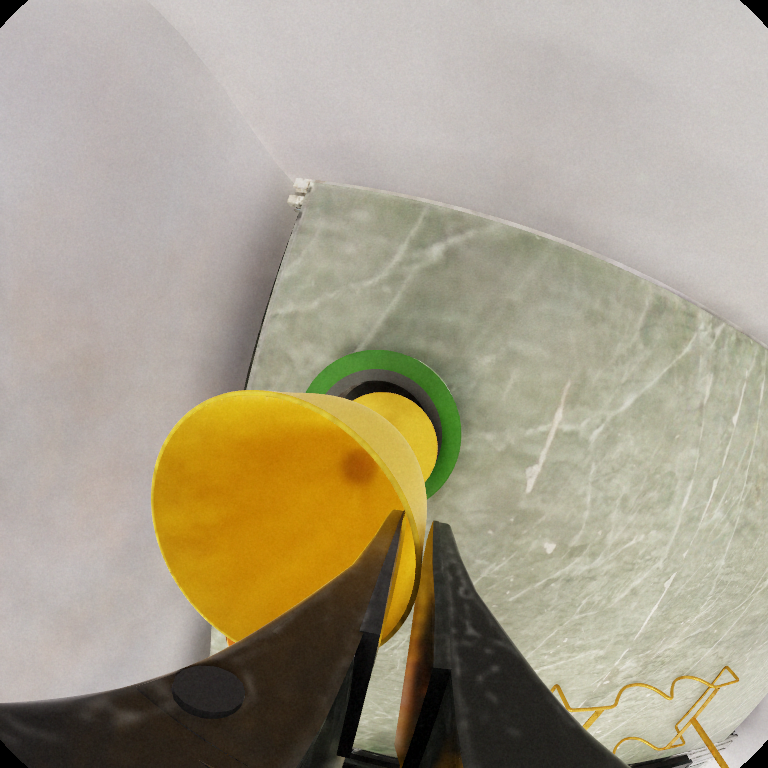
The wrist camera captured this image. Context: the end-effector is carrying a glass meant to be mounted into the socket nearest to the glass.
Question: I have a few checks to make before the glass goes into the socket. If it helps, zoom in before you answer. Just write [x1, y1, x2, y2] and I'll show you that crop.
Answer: [180, 260, 560, 640]
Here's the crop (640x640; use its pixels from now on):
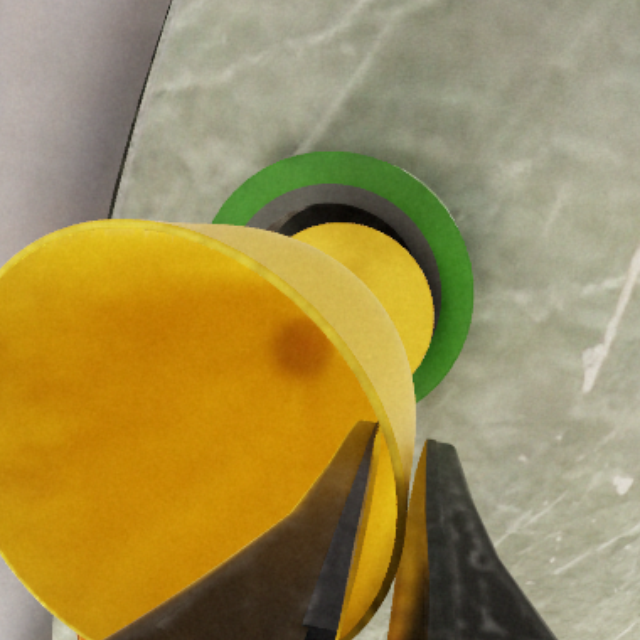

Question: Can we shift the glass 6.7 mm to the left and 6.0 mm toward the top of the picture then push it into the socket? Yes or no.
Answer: No. Tilt the glass's back end 2 degrees to the right and 3 degrees toward the bottom of the picture, pivoting on its leading end. Then make that move, and push it straight in.

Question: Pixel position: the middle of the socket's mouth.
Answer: (329, 295)

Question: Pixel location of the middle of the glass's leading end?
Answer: (340, 315)

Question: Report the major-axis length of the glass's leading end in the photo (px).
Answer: 183

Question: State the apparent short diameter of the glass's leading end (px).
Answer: 176

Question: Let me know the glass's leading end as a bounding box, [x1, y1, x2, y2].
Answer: [253, 223, 433, 403]

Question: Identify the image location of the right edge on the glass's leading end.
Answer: (433, 318)

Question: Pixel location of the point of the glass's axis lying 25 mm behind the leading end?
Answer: (327, 326)

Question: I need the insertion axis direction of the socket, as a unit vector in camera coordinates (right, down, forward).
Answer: [0.15, -0.05, 0.99]

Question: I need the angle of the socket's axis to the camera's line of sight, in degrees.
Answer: 15

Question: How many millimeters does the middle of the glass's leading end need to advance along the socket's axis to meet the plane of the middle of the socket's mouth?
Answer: Hard to tell from nearly end-on: about 6 to 33 mm. A look from the side would help.

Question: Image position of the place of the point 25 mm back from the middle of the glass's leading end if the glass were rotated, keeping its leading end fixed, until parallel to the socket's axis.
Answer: (330, 329)

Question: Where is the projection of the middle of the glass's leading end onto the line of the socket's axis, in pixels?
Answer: (324, 300)

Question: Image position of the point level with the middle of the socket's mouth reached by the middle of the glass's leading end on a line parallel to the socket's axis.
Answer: (345, 309)
